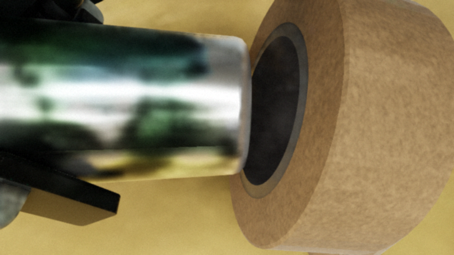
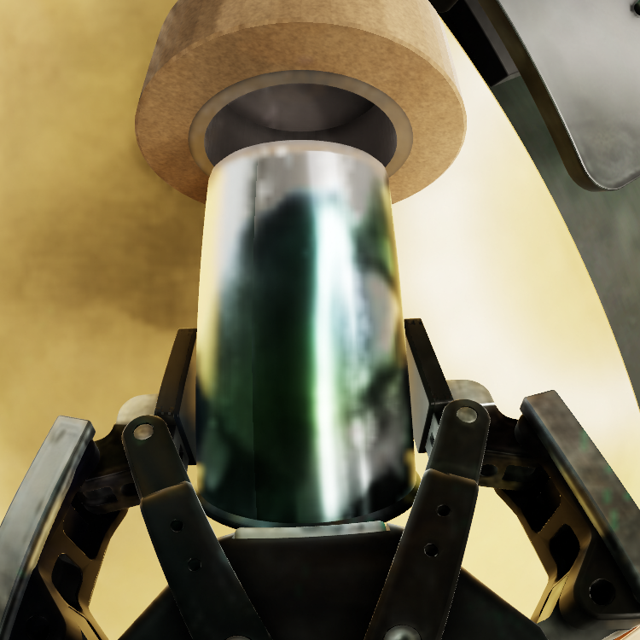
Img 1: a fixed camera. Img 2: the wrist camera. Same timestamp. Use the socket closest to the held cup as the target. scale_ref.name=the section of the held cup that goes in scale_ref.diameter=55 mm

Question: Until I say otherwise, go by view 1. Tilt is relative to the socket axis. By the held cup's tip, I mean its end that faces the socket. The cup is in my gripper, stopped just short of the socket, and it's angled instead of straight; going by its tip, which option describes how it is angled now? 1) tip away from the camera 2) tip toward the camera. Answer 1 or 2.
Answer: 2
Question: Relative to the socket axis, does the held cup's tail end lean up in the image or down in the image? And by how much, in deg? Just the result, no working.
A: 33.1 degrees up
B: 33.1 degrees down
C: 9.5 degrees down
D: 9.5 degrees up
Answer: C
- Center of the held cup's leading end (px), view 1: (245, 107)
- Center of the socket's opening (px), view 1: (262, 111)
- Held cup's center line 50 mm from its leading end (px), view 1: (114, 104)
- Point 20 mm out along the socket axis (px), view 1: (212, 102)
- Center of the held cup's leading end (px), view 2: (298, 169)
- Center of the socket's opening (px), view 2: (300, 149)
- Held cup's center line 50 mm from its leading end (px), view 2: (300, 343)
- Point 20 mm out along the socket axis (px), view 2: (299, 207)
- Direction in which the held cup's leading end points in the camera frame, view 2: [-0.02, -1.00, 0.03]
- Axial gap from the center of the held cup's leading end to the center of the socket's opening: 7.2 mm
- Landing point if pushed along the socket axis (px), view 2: (298, 149)
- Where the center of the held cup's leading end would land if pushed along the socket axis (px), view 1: (262, 110)
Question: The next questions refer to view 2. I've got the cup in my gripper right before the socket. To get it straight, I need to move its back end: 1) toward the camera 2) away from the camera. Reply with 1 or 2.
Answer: 1
